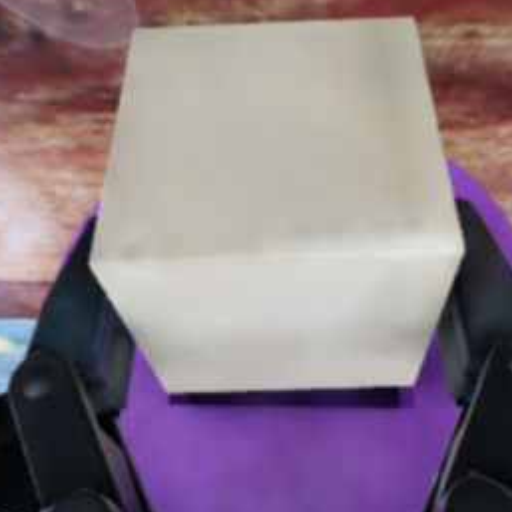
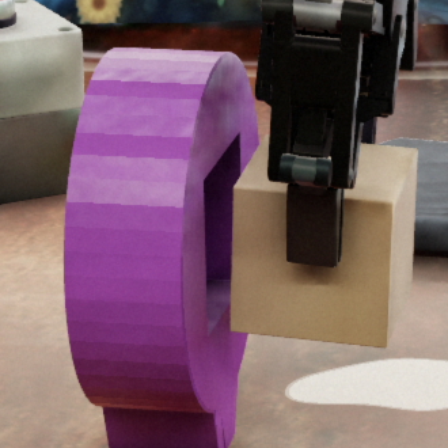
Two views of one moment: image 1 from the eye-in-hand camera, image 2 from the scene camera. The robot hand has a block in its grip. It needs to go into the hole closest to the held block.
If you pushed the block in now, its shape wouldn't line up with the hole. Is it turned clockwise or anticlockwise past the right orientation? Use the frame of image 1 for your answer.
It's turned anticlockwise past it.

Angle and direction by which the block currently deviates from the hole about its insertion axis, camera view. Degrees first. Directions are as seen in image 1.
3° counterclockwise

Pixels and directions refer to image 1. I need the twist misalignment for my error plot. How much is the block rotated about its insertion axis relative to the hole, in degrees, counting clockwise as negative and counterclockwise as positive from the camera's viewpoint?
3°

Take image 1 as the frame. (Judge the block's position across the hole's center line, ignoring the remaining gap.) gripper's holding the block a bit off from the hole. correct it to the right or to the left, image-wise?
to the right

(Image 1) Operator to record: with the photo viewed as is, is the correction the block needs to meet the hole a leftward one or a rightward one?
Rightward

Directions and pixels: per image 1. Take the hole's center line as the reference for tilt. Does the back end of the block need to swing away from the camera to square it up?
No
